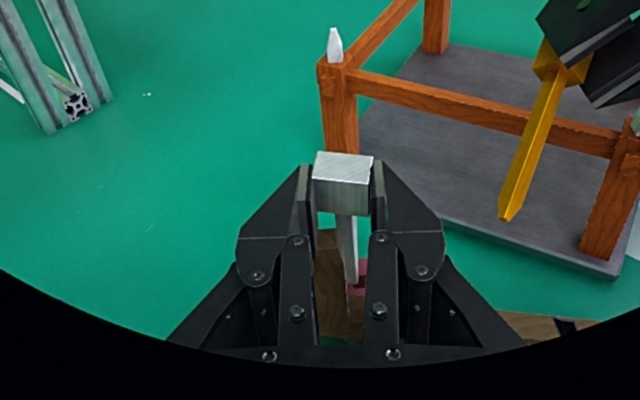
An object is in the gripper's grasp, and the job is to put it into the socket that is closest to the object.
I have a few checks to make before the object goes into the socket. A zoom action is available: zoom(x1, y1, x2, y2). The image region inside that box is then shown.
zoom(300, 230, 410, 340)
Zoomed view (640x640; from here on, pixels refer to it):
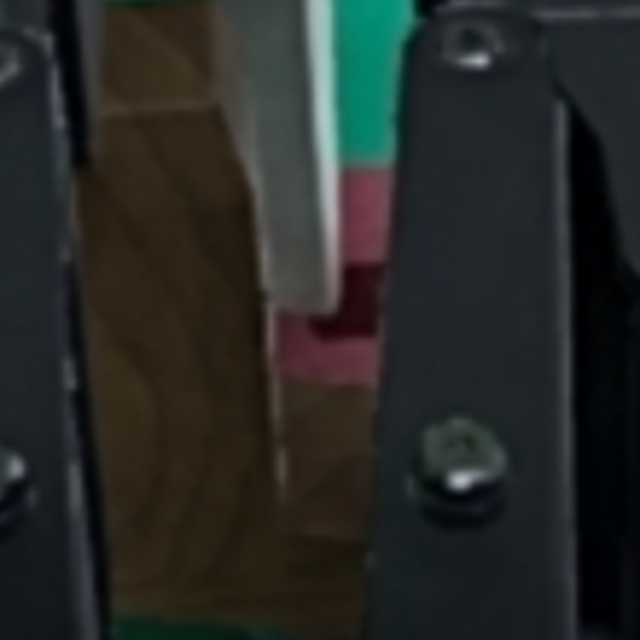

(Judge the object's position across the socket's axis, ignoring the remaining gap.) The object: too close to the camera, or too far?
Too close

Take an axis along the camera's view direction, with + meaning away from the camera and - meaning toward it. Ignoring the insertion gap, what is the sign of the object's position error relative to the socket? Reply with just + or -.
-

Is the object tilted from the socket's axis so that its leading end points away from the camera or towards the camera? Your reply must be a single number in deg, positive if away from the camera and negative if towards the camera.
10

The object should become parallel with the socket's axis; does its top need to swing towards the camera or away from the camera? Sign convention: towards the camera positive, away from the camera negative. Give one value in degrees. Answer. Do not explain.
-10

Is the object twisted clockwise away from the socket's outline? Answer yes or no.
Yes

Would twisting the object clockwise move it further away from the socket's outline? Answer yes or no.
Yes
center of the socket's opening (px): (365, 300)
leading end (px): (294, 298)
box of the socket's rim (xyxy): [304, 259, 429, 342]
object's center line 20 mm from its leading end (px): (285, 176)
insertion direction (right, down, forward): [0.08, 0.70, 0.71]
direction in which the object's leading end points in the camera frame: [0.08, 0.57, 0.81]
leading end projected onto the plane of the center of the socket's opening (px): (298, 355)
